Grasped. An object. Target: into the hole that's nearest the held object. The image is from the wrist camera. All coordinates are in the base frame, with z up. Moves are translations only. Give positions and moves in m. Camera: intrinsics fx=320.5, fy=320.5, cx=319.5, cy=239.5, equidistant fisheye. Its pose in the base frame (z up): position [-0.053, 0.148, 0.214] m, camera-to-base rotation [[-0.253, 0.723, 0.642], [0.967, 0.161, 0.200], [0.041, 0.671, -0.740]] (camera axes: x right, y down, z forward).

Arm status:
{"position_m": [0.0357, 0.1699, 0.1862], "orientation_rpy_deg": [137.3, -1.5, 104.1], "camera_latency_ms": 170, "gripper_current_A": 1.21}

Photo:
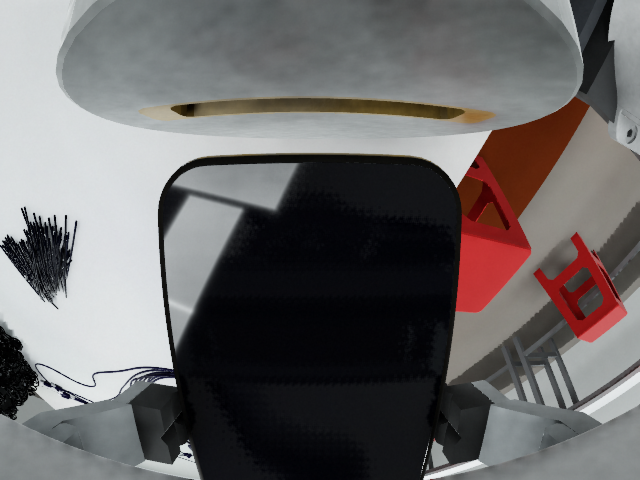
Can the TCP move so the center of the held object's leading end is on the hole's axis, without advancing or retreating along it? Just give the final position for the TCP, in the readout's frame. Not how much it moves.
[0.0382, 0.1731, 0.1813]
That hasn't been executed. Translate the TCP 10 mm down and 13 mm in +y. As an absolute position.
[0.0357, 0.1829, 0.1762]
